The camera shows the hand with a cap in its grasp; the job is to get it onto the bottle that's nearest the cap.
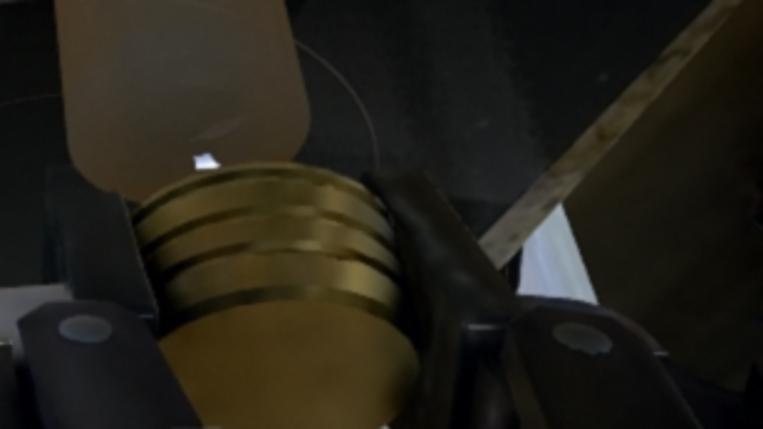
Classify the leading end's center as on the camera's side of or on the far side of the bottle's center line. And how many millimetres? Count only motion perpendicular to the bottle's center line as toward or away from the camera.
Far side, 16 mm
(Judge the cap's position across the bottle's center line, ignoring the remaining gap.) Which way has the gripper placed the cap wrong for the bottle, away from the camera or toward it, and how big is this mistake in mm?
Away from the camera, 16 mm.
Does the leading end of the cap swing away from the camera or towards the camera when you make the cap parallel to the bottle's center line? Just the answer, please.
Towards
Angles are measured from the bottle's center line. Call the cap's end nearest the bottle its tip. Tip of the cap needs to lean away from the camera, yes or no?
No
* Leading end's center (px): [249, 257]
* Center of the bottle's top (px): [188, 133]
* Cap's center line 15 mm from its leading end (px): [269, 374]
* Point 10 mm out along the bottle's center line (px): [200, 211]
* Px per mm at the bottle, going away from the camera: 6.1
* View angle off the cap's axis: 52 deg
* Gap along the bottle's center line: 5 mm
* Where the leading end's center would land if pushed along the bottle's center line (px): [242, 217]
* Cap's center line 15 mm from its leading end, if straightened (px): [272, 379]
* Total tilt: 4 deg
